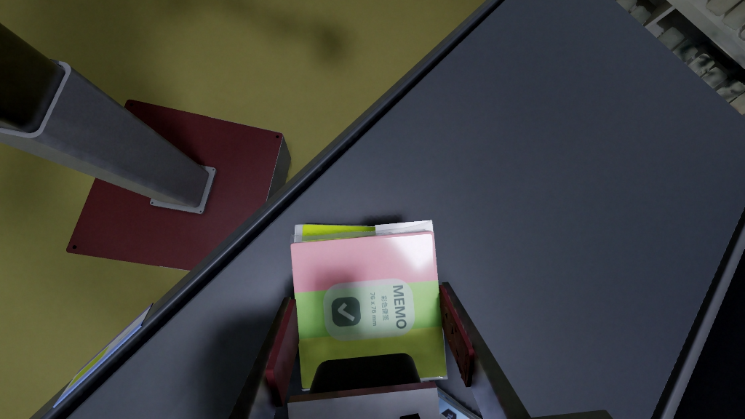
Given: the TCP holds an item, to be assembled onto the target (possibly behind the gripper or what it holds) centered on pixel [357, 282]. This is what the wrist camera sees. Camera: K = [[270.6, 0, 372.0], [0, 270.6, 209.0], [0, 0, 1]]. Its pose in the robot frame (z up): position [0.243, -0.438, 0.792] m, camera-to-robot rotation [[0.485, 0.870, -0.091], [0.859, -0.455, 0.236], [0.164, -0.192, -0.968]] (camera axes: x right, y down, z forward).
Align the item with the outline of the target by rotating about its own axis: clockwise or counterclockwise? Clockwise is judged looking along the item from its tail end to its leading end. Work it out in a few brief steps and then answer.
Across its leading end, its midline runs from [300, 310] to [439, 298]
Matched to the target, that would run from [300, 302] to [439, 306]
So it's rolled about 6° counterclockwise
Answer: clockwise
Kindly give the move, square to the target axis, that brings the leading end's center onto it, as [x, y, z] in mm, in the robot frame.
[-11.0, 1.8, 0.0]
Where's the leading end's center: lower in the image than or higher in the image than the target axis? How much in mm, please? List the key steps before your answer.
Leading end at [369, 304], target at [357, 282]
Gap along the axis ≈ 30.0 mm
Pushed straight on, it lands at [362, 298]
Its miss has a component of 16.0 px toward the bottom of the picture
Scale that way ≈ 1.53 px/mm
Offset = 16.0 / 1.53 = 10.5 mm
Answer: 10.5 mm lower
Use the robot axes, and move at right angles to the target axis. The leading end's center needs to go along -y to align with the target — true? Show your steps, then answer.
Move right ≈ -3.9 mm, along [0.49, 0.87, 0.00]
Move toward the bottom of the picture ≈ -10.5 mm, along [0.87, -0.49, 0.00]
y: -3.9 × 0.87 + -10.5 × -0.49 = 1.8 mm
Answer: no
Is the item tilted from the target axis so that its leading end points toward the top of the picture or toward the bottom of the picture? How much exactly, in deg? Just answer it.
10° up
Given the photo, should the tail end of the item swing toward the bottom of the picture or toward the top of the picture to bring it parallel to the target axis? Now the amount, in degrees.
10° up
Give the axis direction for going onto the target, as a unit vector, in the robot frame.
[0.00, 0.00, -1.00]
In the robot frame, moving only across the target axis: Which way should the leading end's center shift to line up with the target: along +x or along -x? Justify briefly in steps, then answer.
Move right ≈ -3.9 mm, along [0.49, 0.87, 0.00]
Move toward the bottom of the picture ≈ -10.5 mm, along [0.87, -0.49, 0.00]
x: -3.9 × 0.49 + -10.5 × 0.87 = -11.0 mm
Answer: -x
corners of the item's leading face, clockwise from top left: [294, 232], [431, 220], [446, 377], [306, 390]
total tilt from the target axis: 14°
